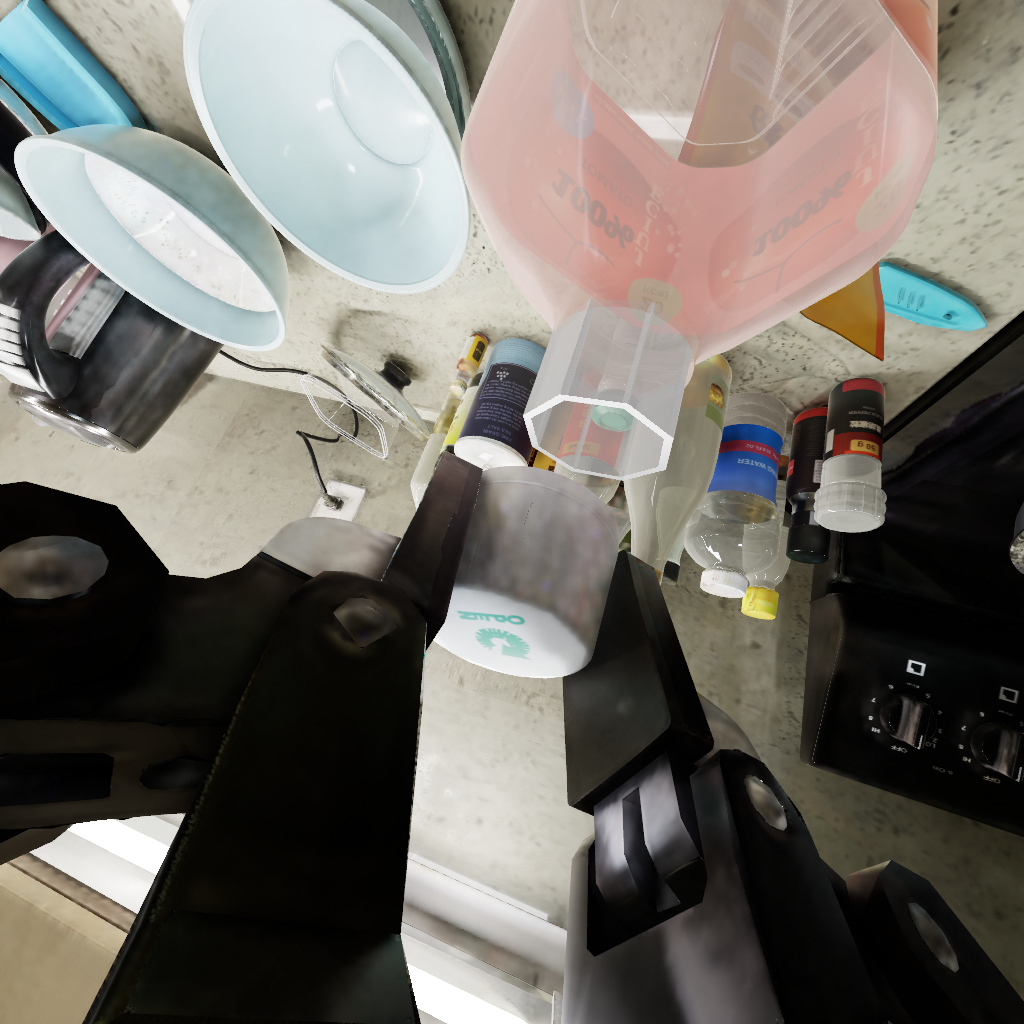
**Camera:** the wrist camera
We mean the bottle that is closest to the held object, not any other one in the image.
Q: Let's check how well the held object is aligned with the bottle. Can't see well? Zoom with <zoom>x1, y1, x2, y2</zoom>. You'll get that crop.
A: <zoom>420, 360, 790, 730</zoom>
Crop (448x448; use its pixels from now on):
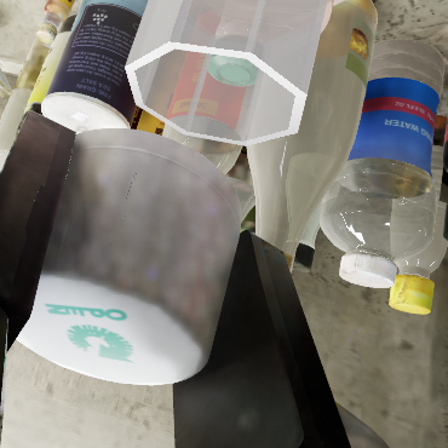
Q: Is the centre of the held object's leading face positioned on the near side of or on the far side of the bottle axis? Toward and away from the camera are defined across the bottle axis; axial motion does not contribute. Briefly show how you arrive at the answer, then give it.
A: Leading end at (136, 204), bottle at (211, 100)
Gap along the axis ≈ 15.2 mm
Pushed straight on, it lands at (162, 122)
Its miss has a component of 34.5 px to the far side
Scale that way ≈ 3.05 px/mm
Offset = 34.5 / 3.05 = 11.3 mm
Answer: far side
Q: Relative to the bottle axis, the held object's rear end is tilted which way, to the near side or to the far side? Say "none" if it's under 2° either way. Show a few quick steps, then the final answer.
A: If it were straight, the held object would be seen about 72° from end-on
It's seen about 52° from end-on
Its rear end leans 72 - 52 = 20° to the near side, so its leading end points to the far side
Answer: near side
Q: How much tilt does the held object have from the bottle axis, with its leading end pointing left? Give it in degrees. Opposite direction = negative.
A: 2
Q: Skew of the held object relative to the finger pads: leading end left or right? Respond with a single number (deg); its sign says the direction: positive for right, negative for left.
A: 0
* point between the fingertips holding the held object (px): (129, 223)
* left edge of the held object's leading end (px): (37, 176)
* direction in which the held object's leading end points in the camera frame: [0.25, -0.73, 0.64]
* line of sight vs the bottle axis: 60°
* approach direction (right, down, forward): [0.30, -0.90, 0.32]
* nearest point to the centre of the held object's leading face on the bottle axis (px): (185, 193)
